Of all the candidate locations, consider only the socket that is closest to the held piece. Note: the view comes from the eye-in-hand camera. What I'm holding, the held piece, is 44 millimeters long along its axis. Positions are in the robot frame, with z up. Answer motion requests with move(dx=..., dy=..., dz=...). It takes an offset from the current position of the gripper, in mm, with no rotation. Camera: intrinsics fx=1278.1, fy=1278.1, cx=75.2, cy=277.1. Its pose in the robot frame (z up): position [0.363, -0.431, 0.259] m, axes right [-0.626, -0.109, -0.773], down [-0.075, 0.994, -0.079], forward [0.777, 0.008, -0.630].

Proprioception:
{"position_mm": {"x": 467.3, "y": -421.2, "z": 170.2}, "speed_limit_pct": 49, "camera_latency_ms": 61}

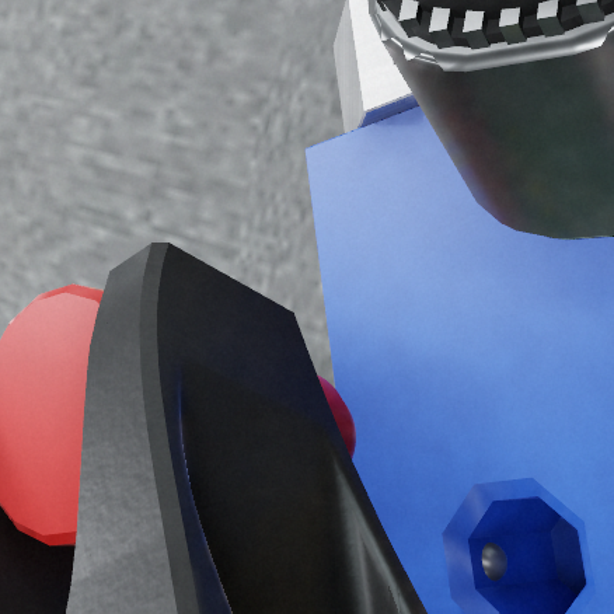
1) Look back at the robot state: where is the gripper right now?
{"x": 467.3, "y": -421.2, "z": 170.2}
